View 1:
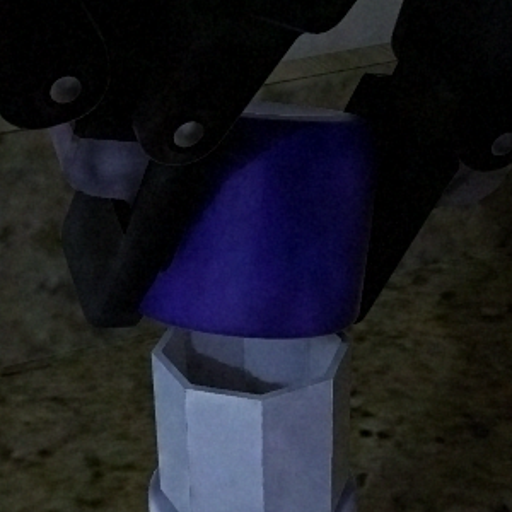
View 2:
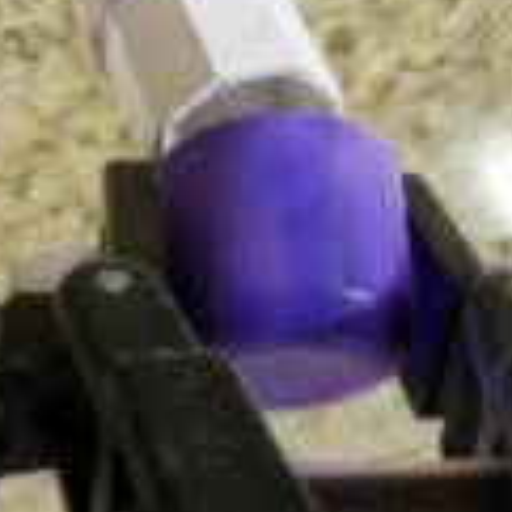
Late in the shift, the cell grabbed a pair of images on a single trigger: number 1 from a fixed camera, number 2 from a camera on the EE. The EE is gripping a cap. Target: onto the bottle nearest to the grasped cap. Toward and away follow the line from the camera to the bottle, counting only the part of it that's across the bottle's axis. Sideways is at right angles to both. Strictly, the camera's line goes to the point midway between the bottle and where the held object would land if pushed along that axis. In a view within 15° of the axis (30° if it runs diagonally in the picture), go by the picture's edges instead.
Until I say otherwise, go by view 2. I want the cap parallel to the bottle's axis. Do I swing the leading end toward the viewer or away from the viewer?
away
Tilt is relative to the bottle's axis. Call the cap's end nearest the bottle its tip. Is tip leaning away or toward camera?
toward
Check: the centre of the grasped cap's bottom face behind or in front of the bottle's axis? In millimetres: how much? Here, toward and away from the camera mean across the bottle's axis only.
behind, 0.8 mm
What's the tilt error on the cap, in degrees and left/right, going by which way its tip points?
17° right
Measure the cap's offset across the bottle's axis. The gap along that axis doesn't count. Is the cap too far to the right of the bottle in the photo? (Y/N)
Y
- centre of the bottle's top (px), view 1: (250,345)
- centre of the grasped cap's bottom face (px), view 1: (240,312)
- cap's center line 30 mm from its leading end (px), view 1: (257,117)
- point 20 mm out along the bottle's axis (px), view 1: (248,231)
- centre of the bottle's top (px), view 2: (248,144)
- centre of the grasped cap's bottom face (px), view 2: (272,174)
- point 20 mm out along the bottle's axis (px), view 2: (294,247)
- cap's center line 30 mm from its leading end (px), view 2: (287,370)
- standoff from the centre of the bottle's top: 6.4 mm
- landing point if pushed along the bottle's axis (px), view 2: (258,143)
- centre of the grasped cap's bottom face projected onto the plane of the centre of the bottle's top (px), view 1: (241,347)
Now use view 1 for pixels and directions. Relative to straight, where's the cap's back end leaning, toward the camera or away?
It's leaning away from the camera.
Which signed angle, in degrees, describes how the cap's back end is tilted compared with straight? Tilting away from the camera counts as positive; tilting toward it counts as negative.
+17°
